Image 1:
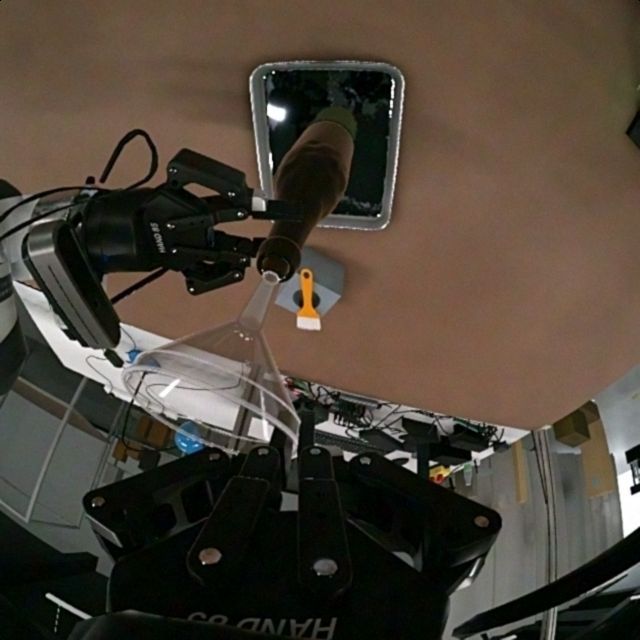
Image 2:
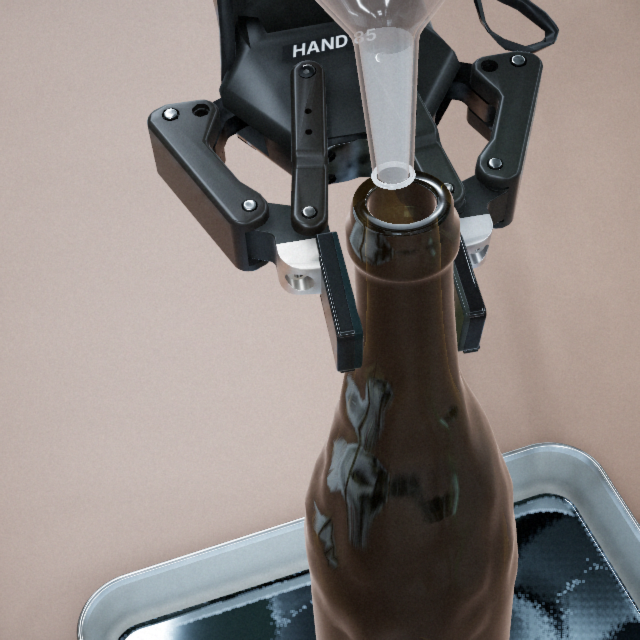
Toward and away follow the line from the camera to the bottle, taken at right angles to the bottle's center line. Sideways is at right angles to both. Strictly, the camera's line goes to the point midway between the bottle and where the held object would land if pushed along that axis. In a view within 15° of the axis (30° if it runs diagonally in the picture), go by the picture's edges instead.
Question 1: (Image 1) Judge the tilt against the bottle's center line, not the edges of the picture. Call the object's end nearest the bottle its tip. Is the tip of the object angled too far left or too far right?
Too far right
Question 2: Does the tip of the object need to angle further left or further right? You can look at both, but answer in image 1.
Further left
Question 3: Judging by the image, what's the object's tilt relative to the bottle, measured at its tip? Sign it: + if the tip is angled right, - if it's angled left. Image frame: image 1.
4°
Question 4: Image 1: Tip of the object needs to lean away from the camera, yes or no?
Yes
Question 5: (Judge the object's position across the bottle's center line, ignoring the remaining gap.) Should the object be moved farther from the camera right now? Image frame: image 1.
No
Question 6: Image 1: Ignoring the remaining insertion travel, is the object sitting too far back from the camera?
Yes.
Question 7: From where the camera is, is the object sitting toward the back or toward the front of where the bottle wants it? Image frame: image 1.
back
